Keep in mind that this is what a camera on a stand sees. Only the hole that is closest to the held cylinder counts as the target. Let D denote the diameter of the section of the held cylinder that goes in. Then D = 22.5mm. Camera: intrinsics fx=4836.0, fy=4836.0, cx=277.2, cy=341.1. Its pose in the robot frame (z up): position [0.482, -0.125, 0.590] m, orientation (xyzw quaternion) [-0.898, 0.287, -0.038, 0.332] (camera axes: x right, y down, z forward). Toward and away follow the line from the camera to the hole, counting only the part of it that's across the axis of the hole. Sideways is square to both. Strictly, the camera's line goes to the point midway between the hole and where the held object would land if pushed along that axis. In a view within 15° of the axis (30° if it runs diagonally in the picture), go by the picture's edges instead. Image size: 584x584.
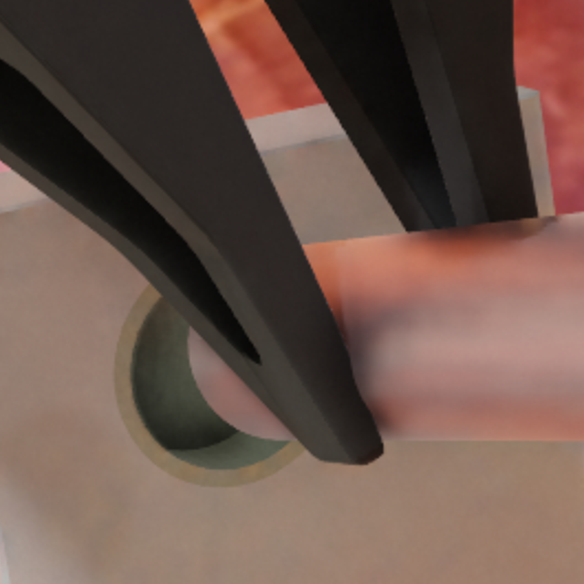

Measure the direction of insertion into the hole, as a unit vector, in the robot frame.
[0.00, 0.82, -0.57]
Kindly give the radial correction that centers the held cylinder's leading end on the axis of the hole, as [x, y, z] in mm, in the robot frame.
[-0.1, -4.4, -6.3]
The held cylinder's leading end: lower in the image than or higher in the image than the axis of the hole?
Higher
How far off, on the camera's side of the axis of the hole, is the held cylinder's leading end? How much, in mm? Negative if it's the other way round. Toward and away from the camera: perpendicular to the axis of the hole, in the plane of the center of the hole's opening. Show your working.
Leading end at (279, 344), hole at (228, 366)
Gap along the axis ≈ 24.7 mm
Pushed straight in, it lands at (203, 312)
Its miss has a component of 44.5 px towards the camera
Scale that way ≈ 7.49 px/mm
Offset = 44.5 / 7.49 = 5.9 mm
=> 5.9
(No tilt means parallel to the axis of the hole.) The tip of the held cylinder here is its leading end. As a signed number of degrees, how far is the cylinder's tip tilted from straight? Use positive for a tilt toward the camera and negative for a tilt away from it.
-7°
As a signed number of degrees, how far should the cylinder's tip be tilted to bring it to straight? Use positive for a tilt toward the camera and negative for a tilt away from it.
+7°
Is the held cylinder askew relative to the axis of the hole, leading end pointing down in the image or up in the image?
Down
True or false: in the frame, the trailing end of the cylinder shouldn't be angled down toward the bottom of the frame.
False
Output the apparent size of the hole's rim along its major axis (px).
210 px
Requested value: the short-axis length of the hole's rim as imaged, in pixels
191 px
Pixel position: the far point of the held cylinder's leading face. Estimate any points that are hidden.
(364, 378)
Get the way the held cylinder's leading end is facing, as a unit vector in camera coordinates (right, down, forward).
[-0.31, 0.02, 0.95]
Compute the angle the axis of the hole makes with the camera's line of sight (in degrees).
24°
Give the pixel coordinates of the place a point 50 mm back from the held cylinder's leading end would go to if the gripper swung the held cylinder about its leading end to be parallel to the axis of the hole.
(453, 416)
